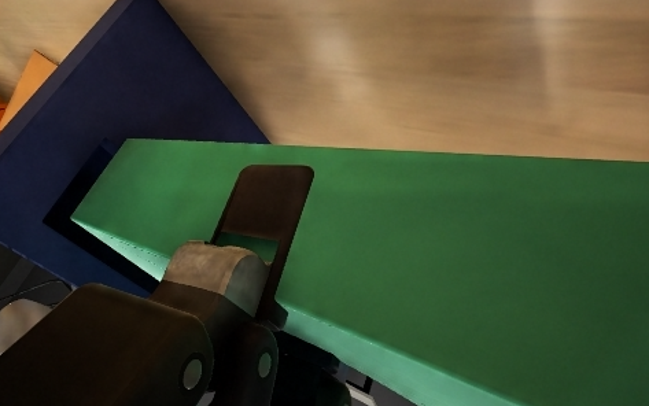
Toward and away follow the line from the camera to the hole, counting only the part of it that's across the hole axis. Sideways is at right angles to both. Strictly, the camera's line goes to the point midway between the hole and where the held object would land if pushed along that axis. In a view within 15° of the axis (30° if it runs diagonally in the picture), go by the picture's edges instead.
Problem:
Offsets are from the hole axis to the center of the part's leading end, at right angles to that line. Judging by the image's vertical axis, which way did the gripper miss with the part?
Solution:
Up

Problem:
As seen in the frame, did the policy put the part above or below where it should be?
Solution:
Above

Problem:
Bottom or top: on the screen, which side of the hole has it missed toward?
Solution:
top

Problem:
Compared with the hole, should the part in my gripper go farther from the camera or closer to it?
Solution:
It should go closer to the camera.

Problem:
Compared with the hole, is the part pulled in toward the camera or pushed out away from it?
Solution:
Pushed out

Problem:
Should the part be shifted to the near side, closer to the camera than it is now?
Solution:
Yes
